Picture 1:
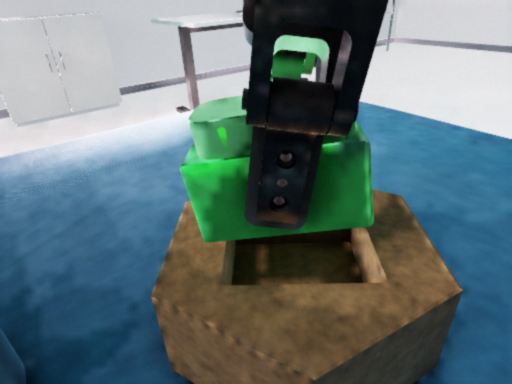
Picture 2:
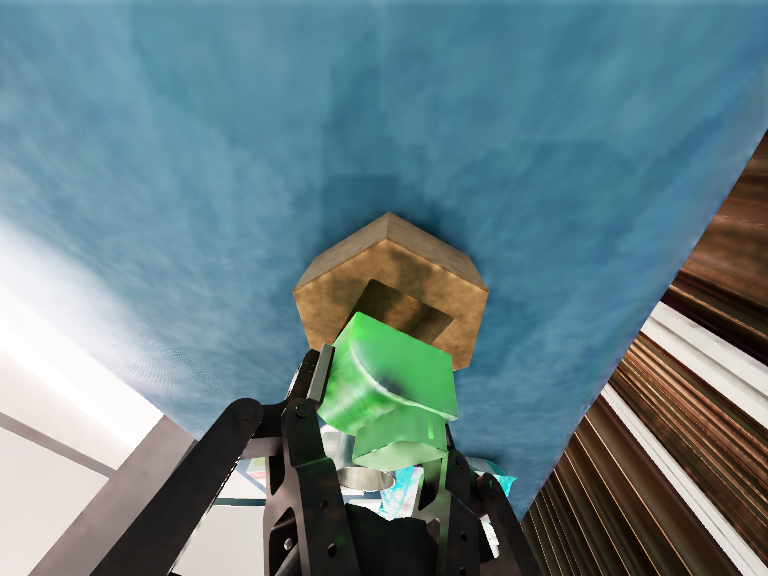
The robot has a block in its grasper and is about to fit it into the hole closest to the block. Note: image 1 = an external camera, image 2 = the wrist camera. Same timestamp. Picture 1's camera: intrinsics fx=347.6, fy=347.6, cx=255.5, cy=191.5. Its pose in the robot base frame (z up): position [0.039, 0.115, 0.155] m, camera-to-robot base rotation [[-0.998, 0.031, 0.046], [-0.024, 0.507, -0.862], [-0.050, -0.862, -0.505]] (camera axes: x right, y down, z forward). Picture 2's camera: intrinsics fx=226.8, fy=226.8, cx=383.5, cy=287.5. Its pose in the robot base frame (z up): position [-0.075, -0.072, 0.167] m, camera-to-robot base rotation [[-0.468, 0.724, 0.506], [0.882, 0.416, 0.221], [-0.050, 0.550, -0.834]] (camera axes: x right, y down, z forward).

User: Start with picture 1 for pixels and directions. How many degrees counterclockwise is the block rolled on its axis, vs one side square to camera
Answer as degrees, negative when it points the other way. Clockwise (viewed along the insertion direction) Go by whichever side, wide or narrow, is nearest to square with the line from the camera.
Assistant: -5

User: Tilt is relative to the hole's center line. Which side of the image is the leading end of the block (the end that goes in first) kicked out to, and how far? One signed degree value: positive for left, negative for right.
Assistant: -8°

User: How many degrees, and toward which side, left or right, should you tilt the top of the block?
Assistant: 8 degrees, right

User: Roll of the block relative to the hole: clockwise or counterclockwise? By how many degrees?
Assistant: clockwise, 3°

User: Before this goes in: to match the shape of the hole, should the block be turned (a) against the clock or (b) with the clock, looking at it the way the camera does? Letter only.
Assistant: a

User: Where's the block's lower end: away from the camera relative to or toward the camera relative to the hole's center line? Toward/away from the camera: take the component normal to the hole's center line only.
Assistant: away

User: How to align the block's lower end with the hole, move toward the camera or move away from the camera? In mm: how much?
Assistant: toward, 3.8 mm
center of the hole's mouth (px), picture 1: [296, 236]
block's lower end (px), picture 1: [285, 194]
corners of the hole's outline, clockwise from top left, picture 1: [231, 203], [354, 200], [388, 282], [218, 285]
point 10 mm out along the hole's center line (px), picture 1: [297, 219]
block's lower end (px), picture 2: [378, 359]
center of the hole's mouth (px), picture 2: [389, 332]
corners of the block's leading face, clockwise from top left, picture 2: [358, 309], [452, 353], [392, 393], [316, 364]
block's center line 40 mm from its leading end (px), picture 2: [368, 429]
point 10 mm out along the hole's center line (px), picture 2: [388, 343]
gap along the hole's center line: 21.6 mm
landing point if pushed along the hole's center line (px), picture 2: [380, 335]
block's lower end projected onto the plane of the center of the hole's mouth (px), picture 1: [285, 231]

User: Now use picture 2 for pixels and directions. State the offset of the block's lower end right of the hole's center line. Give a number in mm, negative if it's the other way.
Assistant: -6.0

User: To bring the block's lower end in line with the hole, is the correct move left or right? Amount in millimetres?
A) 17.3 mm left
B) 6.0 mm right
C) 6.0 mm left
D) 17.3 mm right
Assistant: B
